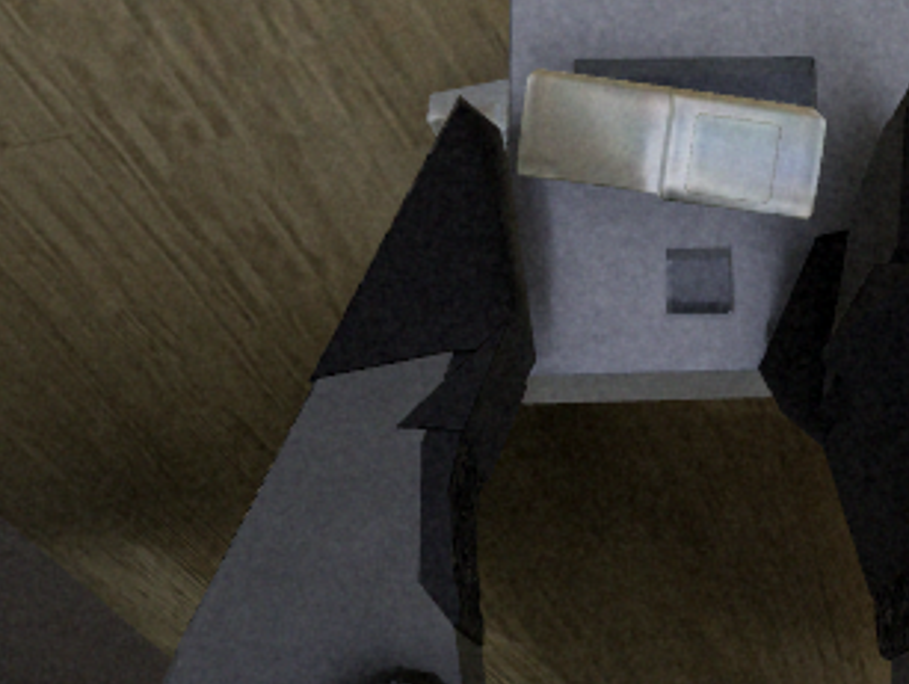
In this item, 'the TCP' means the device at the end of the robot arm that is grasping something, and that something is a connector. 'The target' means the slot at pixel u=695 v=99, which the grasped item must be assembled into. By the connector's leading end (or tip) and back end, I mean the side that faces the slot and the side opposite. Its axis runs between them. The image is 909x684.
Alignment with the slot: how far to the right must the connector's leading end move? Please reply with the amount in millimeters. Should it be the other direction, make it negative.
2.5

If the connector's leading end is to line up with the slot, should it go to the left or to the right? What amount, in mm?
2.5 mm right

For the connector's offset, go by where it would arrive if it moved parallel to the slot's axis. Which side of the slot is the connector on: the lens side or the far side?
the lens side

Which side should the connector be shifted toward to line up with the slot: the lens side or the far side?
the far side

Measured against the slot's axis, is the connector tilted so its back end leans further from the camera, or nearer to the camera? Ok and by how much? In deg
23 degrees nearer

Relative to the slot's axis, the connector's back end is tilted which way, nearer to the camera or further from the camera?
nearer

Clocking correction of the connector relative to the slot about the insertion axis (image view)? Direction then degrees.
CCW 9 deg

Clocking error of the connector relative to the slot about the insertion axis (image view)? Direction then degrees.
CW 9 deg

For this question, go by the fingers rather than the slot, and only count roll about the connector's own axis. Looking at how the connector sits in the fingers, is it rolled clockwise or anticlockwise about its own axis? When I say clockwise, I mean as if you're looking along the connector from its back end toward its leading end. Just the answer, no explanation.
clockwise

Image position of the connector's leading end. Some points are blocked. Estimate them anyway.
(669, 136)

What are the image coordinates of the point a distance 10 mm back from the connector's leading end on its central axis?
(670, 150)

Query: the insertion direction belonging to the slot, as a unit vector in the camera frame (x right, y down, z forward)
[-0.07, 0.30, 0.95]

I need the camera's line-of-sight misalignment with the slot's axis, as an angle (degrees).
18

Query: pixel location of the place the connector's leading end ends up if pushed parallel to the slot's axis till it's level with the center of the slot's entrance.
(667, 203)

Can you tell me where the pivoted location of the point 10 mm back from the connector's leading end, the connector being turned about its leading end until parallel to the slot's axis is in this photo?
(669, 102)
